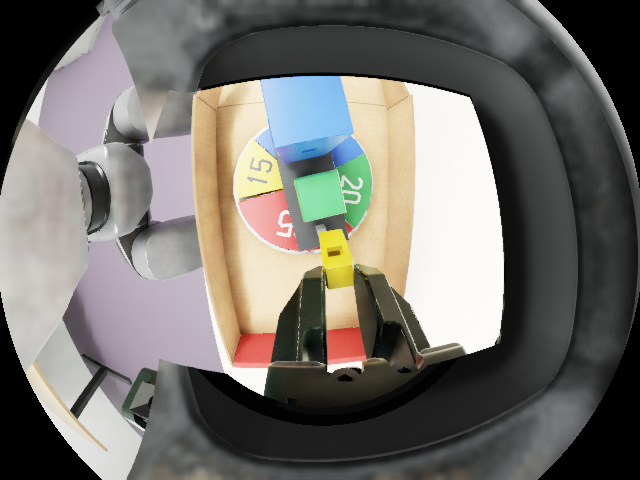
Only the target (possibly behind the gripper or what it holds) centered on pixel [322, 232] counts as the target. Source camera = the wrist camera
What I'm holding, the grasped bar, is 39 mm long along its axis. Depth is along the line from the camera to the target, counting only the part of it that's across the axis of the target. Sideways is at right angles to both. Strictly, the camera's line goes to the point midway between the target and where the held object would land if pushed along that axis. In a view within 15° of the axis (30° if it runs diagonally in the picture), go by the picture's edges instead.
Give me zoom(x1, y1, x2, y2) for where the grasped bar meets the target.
zoom(290, 200, 390, 300)
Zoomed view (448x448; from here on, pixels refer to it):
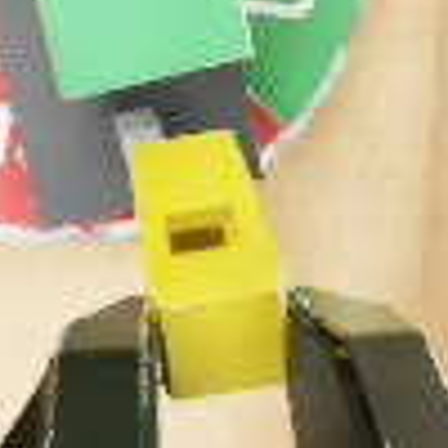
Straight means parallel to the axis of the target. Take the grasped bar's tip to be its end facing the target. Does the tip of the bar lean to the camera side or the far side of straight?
It leans to the camera side, by 7°.
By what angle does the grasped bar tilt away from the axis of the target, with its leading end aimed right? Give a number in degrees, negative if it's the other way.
7
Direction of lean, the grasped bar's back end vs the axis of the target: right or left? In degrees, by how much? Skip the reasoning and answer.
Left, 7°
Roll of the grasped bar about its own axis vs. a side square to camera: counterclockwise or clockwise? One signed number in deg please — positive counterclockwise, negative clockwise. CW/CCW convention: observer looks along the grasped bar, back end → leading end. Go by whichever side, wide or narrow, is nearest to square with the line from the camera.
-5
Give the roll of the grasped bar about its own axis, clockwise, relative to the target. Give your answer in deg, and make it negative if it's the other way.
3
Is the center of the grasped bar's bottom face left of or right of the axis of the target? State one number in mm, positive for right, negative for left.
3
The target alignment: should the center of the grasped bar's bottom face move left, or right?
Left
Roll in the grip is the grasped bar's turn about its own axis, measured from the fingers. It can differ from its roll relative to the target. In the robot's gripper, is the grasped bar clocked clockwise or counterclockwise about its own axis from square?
Counterclockwise
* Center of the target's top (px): (145, 146)
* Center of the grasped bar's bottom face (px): (186, 183)
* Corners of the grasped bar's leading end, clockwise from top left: (127, 144), (231, 128), (242, 219), (142, 235)
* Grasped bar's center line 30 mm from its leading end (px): (214, 302)
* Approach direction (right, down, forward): [-0.11, -0.27, 0.96]
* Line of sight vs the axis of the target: 16°
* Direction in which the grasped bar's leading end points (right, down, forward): [-0.06, -0.43, 0.90]
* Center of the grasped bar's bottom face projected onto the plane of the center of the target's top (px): (163, 143)
